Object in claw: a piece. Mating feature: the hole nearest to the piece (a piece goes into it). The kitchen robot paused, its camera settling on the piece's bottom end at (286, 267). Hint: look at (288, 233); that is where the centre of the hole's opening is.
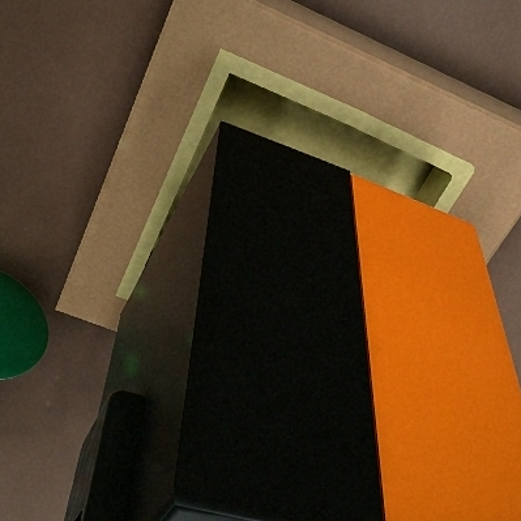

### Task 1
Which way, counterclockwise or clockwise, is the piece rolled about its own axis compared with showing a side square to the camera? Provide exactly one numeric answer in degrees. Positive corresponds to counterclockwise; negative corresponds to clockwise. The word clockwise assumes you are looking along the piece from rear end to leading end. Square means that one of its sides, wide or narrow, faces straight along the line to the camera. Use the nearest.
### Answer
-26

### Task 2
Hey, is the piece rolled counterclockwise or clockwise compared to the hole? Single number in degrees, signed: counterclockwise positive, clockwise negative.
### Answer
-1

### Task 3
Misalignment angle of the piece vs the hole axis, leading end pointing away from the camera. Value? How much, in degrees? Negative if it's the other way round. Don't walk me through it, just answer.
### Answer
-16

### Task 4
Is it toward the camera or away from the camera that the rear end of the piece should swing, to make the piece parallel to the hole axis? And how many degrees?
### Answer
16° toward

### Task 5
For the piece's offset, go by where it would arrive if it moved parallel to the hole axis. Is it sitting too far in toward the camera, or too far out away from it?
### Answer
Too far in toward the camera

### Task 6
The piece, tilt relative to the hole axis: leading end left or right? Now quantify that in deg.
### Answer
1° right

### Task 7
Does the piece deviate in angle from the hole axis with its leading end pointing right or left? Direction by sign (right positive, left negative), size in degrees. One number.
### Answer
1

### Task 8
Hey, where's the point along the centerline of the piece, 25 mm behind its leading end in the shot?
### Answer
(286, 351)

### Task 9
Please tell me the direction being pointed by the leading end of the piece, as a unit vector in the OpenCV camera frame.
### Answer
[0.00, -0.68, 0.73]

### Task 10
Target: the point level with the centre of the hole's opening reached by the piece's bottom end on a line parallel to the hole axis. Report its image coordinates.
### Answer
(286, 222)

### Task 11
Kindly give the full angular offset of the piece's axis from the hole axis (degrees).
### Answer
16
